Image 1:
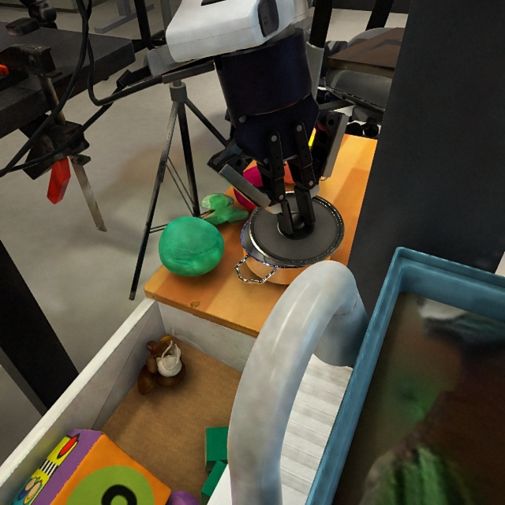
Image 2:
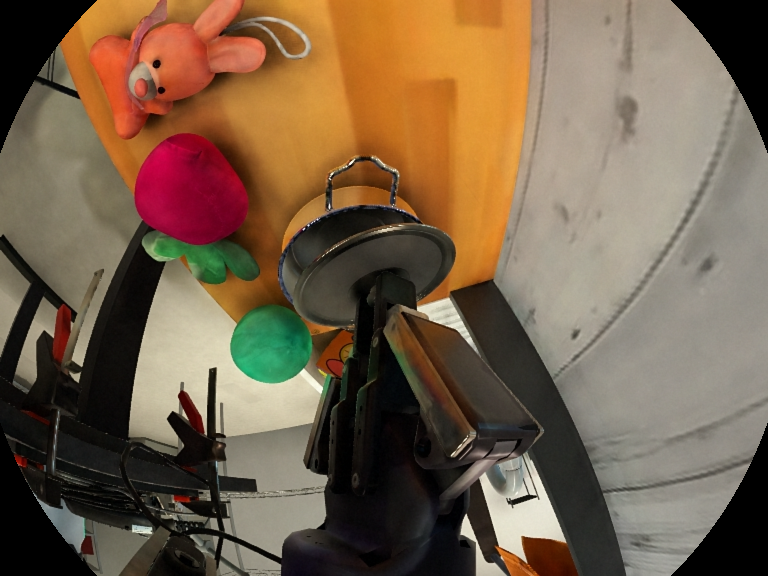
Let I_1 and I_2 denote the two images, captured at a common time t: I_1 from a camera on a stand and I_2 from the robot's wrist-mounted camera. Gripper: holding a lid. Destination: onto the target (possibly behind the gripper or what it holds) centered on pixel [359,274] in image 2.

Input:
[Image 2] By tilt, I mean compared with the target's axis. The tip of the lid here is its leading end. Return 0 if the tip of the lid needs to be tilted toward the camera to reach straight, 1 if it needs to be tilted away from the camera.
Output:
1
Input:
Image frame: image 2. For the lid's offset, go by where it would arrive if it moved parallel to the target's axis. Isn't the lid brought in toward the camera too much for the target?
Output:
Yes
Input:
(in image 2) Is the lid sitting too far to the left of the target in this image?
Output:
No
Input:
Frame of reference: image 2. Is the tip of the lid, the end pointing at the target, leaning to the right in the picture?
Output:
No
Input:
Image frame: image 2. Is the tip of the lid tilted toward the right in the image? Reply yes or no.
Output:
no
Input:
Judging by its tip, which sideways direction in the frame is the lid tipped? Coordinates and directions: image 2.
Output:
Left
